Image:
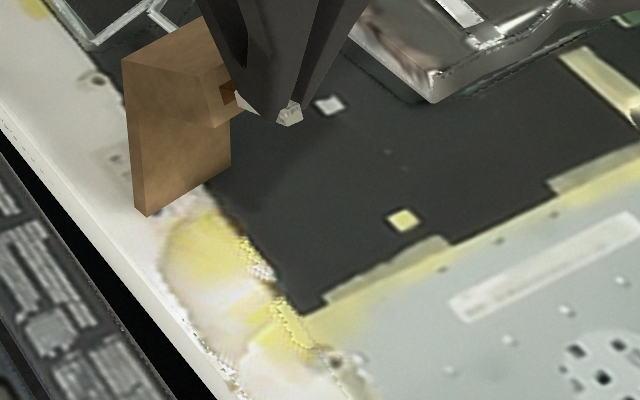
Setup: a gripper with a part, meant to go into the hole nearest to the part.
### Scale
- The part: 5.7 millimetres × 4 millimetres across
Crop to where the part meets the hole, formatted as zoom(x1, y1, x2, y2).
zoom(170, 0, 340, 170)
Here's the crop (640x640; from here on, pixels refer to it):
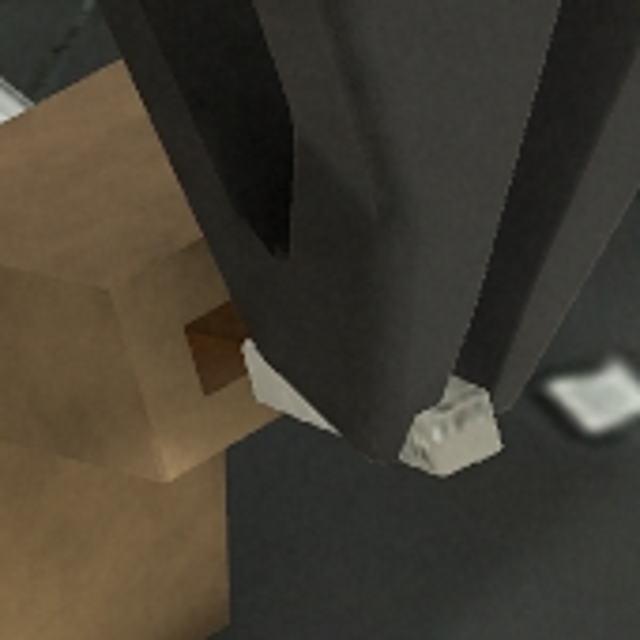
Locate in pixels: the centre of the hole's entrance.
[234, 339]
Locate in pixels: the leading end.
[284, 354]
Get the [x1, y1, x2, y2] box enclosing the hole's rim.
[182, 280, 285, 398]
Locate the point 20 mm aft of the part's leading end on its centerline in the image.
[451, 430]
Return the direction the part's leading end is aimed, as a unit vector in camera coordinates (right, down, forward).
[-0.53, -0.28, 0.80]
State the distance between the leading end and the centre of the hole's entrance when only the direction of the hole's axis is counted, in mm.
4.9 mm
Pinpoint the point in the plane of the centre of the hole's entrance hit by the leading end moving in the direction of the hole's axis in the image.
[236, 343]
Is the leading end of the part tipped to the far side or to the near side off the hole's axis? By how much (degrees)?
Far side, 6.6°
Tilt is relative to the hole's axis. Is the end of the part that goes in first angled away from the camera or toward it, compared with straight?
away
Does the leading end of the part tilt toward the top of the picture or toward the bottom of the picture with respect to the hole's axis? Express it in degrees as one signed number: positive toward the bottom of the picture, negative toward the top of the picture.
-6.2
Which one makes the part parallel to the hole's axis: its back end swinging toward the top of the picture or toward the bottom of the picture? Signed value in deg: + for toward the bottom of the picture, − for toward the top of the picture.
-6.2
